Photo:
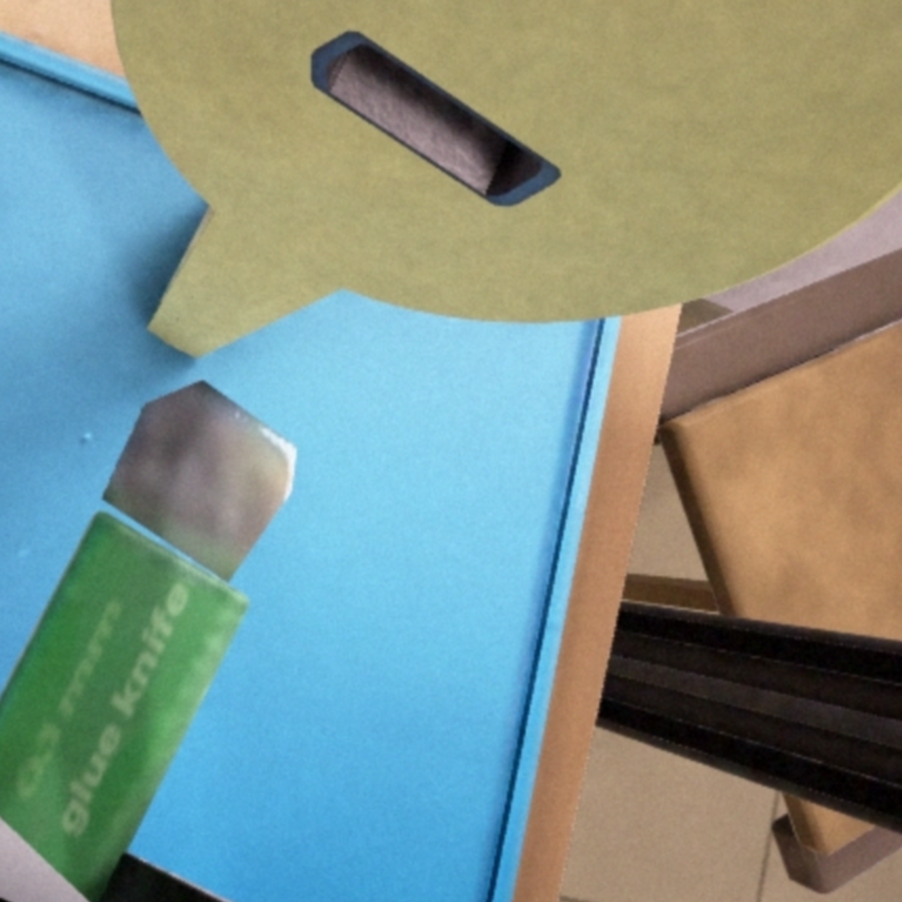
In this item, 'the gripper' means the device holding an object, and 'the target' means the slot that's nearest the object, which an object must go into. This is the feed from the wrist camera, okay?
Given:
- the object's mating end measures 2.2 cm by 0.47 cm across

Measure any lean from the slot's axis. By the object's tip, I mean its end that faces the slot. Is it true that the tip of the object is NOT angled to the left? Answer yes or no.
yes
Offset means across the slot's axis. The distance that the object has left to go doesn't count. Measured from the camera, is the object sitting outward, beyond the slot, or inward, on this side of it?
Outward
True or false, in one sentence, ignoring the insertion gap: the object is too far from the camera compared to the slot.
True, it is too far from the camera.
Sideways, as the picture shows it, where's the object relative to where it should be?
Too far left
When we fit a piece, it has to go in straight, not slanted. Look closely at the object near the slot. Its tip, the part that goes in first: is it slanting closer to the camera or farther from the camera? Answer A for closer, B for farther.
A
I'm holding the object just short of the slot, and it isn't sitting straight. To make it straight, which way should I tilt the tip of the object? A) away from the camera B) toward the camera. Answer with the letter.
A
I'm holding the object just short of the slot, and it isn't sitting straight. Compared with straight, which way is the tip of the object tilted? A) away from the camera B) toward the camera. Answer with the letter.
B
